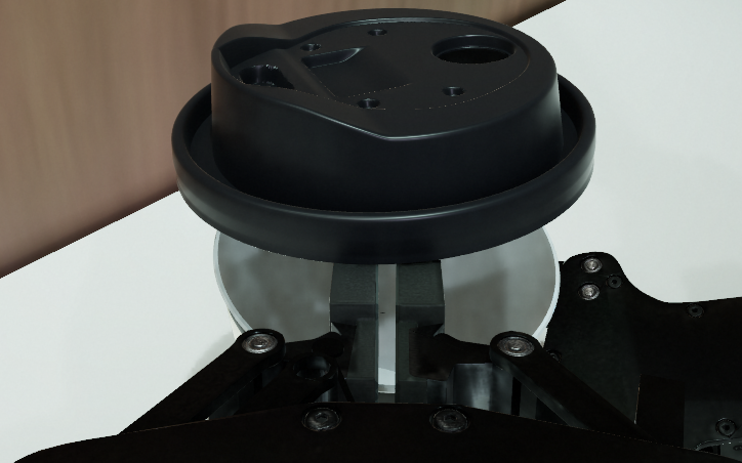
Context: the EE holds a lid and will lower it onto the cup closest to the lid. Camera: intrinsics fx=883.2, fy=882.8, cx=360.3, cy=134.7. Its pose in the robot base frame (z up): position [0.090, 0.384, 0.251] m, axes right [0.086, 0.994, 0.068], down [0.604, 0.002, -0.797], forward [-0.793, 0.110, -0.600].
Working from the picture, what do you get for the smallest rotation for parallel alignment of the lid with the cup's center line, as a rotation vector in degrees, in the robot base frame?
[-5, 11, 0]
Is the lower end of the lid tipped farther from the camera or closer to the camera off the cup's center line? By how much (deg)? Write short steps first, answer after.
If it were straight, the lid would be seen about 52° from end-on
It's seen about 63° from end-on
Its back end leans 63 - 52 = 11° farther from the camera, so its lower end points closer to the camera
=> 11° closer
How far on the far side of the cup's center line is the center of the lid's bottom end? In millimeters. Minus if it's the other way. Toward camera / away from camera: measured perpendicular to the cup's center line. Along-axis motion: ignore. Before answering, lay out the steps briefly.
Lower end at (382, 147), cup at (387, 246)
Gap along the axis ≈ 39.4 mm
Pushed straight on, it lands at (369, 274)
Its miss has a component of 30.0 px closer to the camera
Scale that way ≈ 2.84 px/mm
Offset = 30.0 / 2.84 = 10.6 mm
=> -10.6
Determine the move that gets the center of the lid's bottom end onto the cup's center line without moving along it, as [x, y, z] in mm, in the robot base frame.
[-9.7, 5.5, 0.0]
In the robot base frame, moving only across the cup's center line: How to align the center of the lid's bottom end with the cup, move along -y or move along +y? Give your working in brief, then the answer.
Move right ≈ 3.6 mm, along [0.18, 0.98, 0.00]
Move farther from the camera ≈ 10.6 mm, along [-0.98, 0.18, 0.00]
y: 3.6 × 0.98 + 10.6 × 0.18 = 5.4 mm
=> +y
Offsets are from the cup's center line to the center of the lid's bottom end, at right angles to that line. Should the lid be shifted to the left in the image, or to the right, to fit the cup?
It should be shifted to the right.
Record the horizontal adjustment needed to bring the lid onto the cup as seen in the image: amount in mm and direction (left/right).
3.6 mm right
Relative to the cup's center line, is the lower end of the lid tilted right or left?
Right
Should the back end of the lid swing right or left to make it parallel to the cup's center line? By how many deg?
7° right
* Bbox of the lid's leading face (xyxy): [176, 70, 593, 264]
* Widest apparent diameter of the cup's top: 349 px
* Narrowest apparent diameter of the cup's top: 246 px
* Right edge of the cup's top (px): (561, 266)
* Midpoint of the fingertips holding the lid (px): (388, 286)
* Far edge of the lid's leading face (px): (397, 70)
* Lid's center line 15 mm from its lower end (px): (380, 84)
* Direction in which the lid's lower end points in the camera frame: [0.04, 0.90, 0.44]
